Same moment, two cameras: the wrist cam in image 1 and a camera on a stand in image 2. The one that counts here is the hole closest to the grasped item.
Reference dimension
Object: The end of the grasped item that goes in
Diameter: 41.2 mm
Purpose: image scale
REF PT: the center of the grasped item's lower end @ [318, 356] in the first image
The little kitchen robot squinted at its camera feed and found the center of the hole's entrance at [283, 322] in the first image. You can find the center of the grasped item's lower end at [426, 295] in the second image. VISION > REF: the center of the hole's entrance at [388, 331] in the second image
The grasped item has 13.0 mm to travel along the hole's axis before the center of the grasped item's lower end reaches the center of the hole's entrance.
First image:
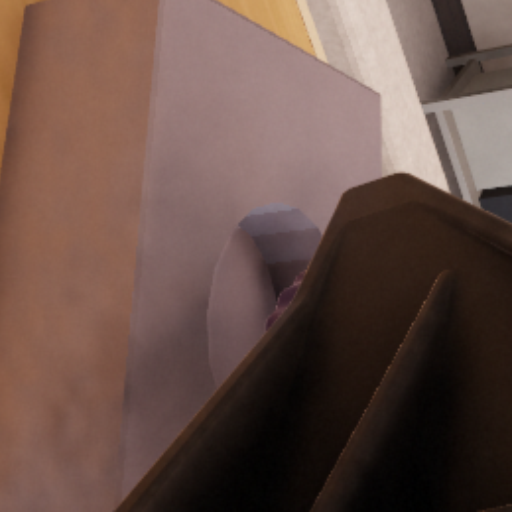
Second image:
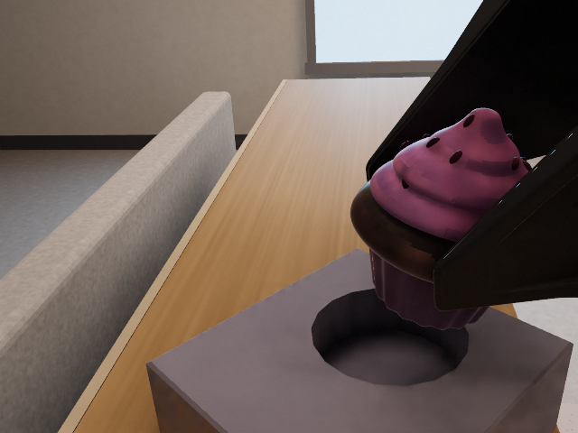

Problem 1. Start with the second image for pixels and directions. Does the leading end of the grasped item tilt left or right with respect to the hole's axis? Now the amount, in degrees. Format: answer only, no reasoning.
left, 10 deg

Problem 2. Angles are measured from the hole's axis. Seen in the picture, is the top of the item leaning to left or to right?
right

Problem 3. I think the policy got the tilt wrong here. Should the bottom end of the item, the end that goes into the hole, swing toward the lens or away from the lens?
toward

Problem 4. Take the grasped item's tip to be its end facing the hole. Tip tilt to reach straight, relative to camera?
2° toward the camera.
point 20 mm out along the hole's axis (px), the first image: [373, 314]
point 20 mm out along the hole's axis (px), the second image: [390, 274]
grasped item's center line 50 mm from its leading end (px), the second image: [475, 134]
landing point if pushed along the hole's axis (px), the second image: [424, 331]
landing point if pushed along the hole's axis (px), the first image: [258, 360]

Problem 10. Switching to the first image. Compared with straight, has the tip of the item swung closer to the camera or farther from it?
farther

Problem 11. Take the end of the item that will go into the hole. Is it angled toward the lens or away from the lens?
Away from the lens
